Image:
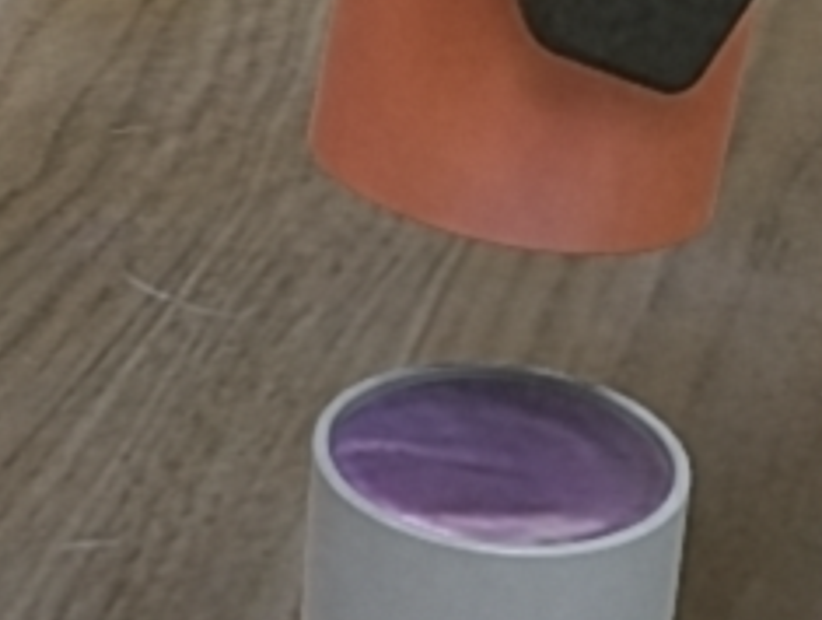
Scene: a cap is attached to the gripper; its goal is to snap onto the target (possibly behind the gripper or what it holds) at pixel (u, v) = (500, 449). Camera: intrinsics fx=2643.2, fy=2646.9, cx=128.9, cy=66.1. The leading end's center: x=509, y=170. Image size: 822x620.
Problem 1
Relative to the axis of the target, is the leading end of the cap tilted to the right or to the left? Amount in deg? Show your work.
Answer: Leading end at x=509, y=170
10 mm back along its center line: x=536, y=29
If it were straight, that would be at x=521, y=30
The difference has a component of 14.9 px to the right
At about 15.49 px/mm, that's 14.9 / 15.49 = 1.0 mm
Its upper end leans asin(1.0 / 10) = 6° that way, so its leading end points to the left
Final answer: 6 degrees left
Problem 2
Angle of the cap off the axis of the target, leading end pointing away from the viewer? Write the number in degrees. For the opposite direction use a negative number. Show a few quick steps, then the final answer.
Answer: If it were straight, the cap would be seen about 66° from end-on
It's seen about 69° from end-on
Its upper end leans 69 - 66 = 3° away from the viewer, so its leading end points toward the viewer
Final answer: -3
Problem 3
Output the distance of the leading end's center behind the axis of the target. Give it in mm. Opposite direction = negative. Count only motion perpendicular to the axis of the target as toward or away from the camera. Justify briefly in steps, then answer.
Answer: Leading end at x=509, y=170, target at x=500, y=449
Gap along the axis ≈ 15.5 mm
Pushed straight on, it lands at x=490, y=375
Its miss has a component of 72.1 px away from the viewer
Scale that way ≈ 7.29 px/mm
Offset = 72.1 / 7.29 = 9.9 mm
Final answer: +9.9
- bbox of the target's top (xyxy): [312, 359, 692, 552]
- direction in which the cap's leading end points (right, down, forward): [-0.13, 0.93, 0.34]
